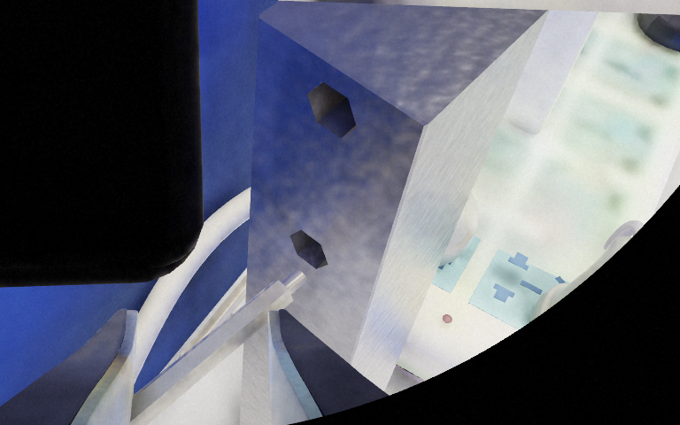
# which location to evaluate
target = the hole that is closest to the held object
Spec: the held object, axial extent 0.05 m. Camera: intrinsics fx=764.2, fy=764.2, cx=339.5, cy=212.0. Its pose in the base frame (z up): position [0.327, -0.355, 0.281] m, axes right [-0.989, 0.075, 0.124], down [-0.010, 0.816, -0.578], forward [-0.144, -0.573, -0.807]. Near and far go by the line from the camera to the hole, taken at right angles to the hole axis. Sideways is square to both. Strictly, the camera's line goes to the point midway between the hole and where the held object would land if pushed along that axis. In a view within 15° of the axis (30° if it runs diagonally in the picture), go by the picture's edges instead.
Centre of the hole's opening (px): (308, 249)
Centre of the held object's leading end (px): (301, 275)
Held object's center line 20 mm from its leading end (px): (222, 341)
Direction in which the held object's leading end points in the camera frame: [0.67, -0.54, 0.51]
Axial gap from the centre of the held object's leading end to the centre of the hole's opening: 4 mm
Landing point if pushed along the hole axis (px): (314, 262)
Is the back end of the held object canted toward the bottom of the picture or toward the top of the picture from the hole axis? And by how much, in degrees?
4° up
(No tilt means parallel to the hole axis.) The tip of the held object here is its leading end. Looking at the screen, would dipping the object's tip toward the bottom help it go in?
No
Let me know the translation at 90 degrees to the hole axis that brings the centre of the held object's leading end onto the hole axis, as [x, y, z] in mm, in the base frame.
[1.3, -1.2, 2.5]
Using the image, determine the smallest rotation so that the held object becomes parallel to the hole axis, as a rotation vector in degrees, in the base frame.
[-1, 1, 4]
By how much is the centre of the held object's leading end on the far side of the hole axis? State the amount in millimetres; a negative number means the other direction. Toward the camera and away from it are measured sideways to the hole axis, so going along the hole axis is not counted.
2
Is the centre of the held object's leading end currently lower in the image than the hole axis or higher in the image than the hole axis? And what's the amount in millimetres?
3 mm lower
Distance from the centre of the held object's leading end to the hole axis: 3 mm
